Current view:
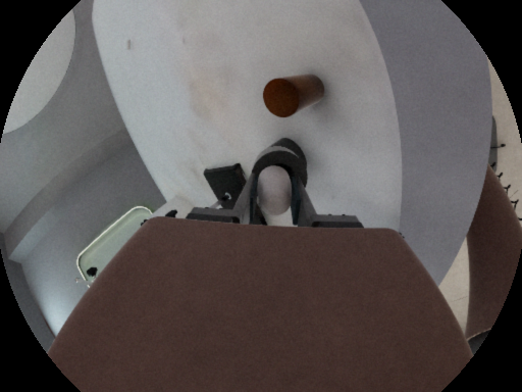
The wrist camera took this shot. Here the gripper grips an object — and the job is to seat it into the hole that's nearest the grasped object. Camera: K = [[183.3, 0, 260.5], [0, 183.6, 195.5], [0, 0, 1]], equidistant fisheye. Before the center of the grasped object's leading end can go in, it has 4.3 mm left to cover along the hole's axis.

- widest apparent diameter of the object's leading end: 31 px
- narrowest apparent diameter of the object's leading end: 28 px
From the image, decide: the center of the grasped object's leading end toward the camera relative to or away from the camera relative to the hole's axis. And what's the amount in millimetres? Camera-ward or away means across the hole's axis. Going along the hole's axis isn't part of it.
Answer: 1.5 mm toward
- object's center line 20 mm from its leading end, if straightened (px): (275, 187)
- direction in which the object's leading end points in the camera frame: [0.04, -0.49, 0.87]
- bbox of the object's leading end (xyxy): [258, 165, 289, 193]
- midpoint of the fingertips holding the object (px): (274, 186)
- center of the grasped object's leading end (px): (273, 180)
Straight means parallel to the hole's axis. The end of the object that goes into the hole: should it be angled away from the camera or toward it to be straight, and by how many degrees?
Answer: Away from the camera, 7°
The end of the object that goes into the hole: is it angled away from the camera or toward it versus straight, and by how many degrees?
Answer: Toward the camera, 7°
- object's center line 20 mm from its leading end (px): (274, 190)
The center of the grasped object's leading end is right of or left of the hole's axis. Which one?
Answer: left
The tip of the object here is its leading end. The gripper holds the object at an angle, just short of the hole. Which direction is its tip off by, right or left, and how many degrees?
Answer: Right, 3 degrees
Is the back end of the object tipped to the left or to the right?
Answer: left
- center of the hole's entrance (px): (279, 179)
